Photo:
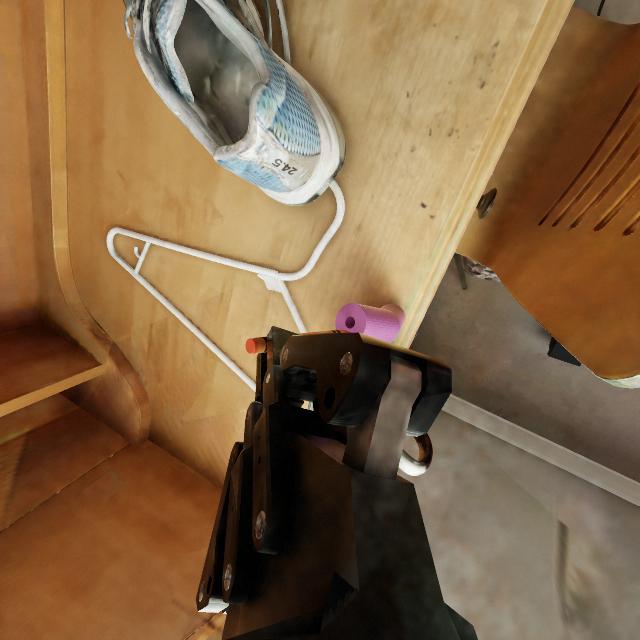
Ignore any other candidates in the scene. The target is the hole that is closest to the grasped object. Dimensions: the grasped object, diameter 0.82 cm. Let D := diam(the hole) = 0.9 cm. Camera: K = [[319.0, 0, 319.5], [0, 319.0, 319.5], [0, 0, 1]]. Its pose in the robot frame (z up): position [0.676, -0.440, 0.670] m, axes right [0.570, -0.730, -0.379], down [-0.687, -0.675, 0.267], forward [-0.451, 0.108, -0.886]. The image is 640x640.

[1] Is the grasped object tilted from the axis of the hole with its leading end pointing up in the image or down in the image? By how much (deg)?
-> Up, 6°

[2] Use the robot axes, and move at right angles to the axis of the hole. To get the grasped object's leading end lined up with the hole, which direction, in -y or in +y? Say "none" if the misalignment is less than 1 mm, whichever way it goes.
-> +y

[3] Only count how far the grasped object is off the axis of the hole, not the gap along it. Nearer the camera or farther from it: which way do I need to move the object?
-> Farther from it.

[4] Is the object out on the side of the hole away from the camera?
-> No

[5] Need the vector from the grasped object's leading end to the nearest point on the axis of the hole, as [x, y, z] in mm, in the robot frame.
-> [3.3, 7.7, -4.1]

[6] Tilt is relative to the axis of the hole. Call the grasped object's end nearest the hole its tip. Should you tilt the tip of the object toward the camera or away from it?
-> toward

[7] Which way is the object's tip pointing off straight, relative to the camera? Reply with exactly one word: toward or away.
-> away

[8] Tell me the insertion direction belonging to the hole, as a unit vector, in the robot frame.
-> [0.00, -0.47, -0.88]

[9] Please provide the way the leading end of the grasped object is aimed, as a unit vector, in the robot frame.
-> [0.04, -0.36, -0.93]
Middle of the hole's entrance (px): (350, 322)
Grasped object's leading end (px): (350, 334)
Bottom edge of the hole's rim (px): (349, 328)
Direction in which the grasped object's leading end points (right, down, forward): [0.64, -0.03, 0.77]
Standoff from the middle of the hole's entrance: 4 mm
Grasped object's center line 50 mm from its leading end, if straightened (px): (300, 330)
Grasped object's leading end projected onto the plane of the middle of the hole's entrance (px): (353, 334)
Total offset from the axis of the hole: 9 mm
